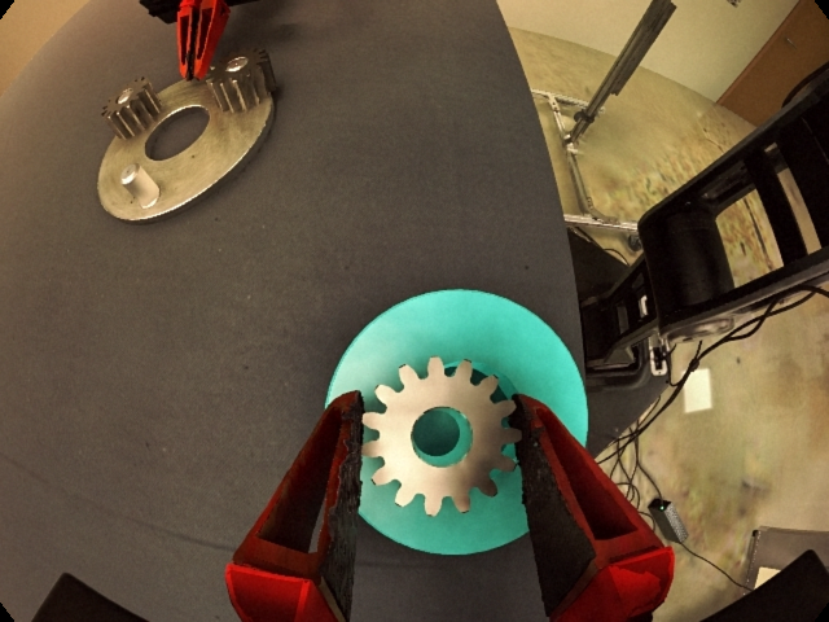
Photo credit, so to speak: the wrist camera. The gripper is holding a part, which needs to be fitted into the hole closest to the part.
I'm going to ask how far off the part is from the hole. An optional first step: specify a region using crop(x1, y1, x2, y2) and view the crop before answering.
crop(200, 282, 540, 622)
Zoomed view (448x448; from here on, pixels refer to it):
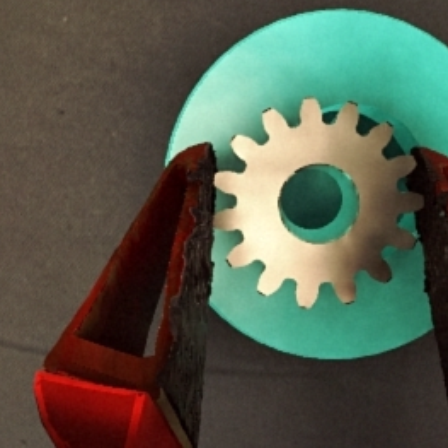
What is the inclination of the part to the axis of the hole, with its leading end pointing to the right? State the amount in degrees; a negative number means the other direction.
5
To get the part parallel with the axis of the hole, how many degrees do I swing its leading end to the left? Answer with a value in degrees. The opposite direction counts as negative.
5
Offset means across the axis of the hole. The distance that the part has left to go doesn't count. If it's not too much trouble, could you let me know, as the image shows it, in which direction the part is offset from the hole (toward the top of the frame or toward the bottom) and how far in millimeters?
Toward the bottom of the frame, 3 mm
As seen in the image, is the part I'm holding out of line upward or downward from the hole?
downward
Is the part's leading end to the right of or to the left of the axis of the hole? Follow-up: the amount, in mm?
Left, 11 mm
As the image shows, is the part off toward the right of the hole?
No
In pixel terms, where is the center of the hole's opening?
(351, 186)
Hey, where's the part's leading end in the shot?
(311, 199)
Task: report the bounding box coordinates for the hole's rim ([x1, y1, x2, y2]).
[267, 103, 430, 267]
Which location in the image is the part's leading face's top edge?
(310, 114)
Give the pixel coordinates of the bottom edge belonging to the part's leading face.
(311, 282)
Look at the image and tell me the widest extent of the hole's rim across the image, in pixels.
165 px
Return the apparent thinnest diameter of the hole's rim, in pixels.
160 px
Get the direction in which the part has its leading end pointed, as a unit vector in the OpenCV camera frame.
[0.00, 0.31, 0.95]
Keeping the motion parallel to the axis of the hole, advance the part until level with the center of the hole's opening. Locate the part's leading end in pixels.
(308, 197)
